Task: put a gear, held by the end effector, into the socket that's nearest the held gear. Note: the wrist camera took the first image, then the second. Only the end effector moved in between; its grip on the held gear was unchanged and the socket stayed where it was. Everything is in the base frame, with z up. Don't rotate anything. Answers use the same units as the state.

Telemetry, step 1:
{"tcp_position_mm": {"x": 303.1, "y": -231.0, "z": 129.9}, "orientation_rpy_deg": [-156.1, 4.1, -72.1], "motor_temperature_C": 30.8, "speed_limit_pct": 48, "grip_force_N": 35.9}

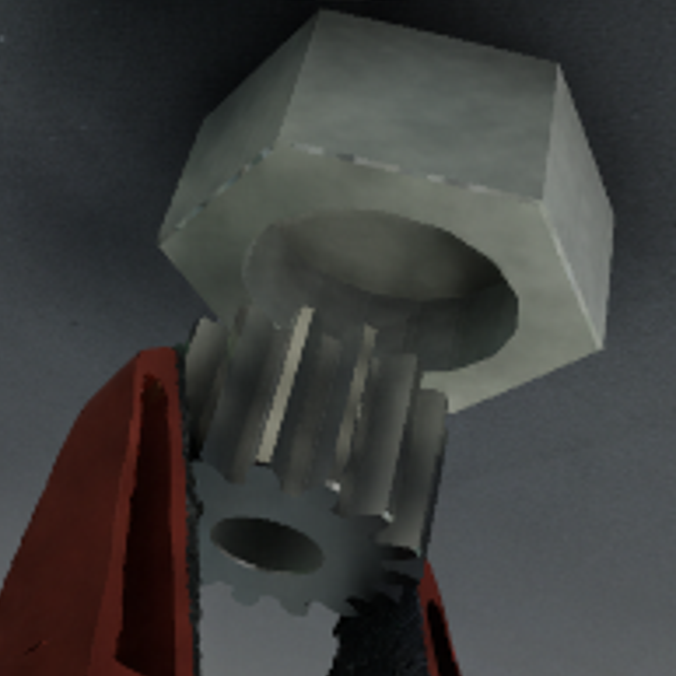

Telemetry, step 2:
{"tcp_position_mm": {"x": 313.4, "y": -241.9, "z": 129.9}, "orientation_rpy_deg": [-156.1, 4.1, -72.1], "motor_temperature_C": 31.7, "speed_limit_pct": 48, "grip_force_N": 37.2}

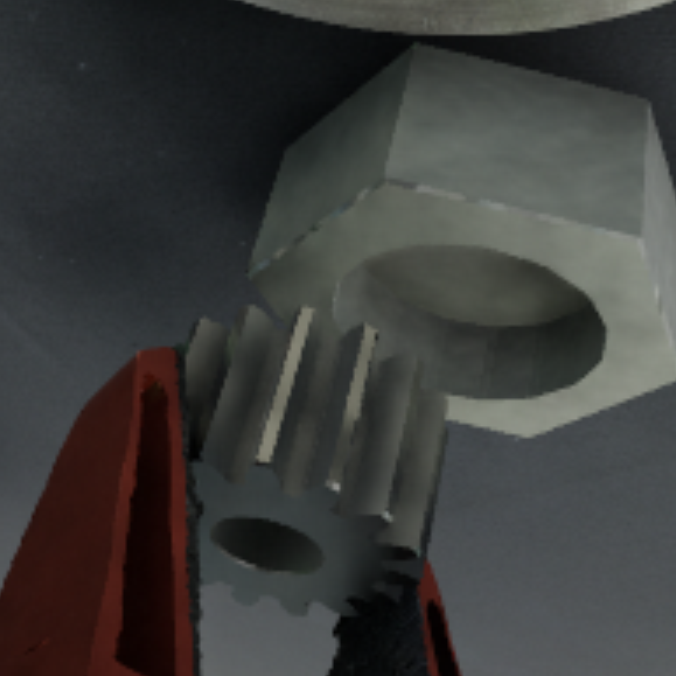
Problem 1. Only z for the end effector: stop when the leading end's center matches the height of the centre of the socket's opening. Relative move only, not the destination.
{"x": 0.0, "y": 0.0, "z": -18.3}
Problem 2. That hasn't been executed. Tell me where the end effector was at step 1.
{"x": 303.1, "y": -231.0, "z": 129.9}
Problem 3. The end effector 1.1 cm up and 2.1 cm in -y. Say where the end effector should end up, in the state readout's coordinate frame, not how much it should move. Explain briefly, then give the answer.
Now at {"x": 313.4, "y": -241.9, "z": 129.9}
Move by {"x": 0.0, "y": -21.0, "z": 11.0}
x: 313.4 + 0.0 = 313.4
y: -241.9 - 21.0 = -262.9
z: 129.9 + 11.0 = 140.9
Final answer: {"x": 313.4, "y": -262.9, "z": 140.9}
